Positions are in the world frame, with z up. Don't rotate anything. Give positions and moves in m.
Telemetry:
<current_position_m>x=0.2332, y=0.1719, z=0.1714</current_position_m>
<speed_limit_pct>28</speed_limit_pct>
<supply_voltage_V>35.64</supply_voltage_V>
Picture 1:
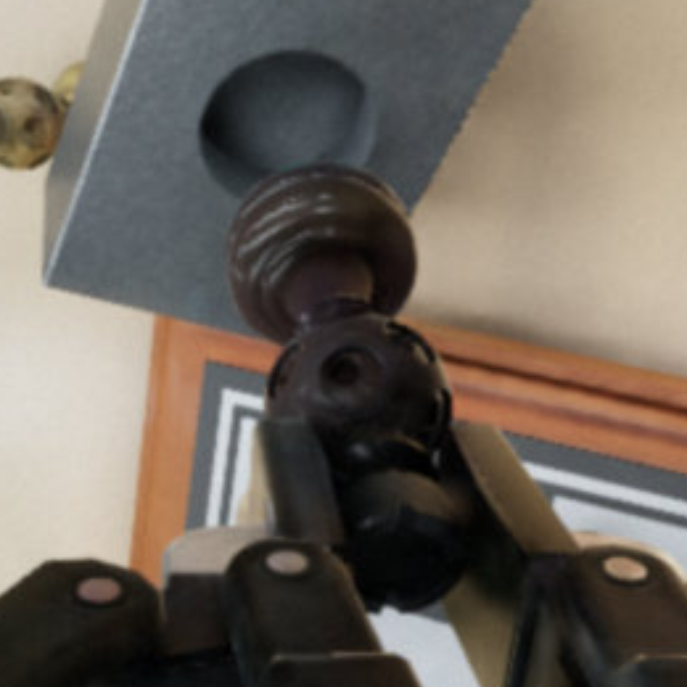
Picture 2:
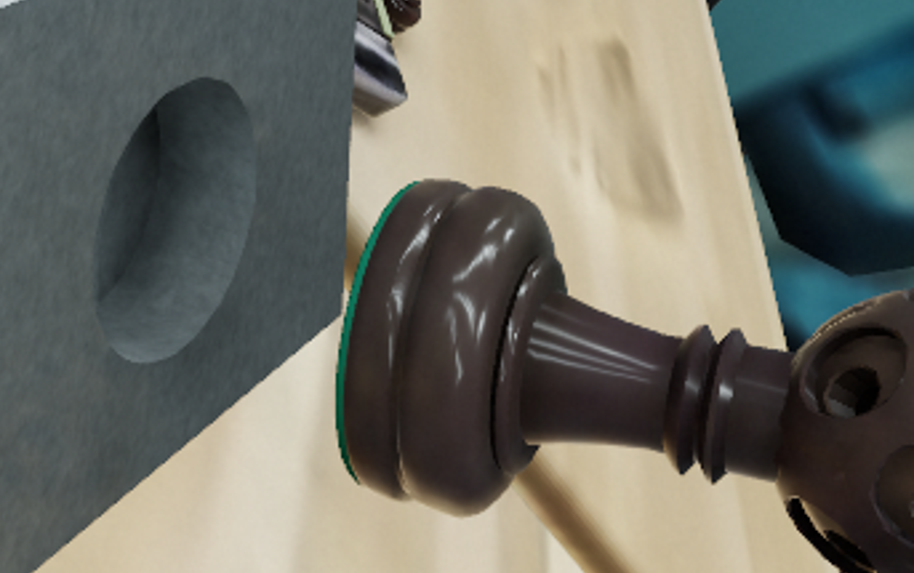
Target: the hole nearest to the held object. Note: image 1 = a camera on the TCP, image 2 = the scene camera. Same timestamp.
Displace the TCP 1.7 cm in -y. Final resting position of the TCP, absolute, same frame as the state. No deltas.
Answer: x=0.2332, y=0.1549, z=0.1714
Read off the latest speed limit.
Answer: 28%
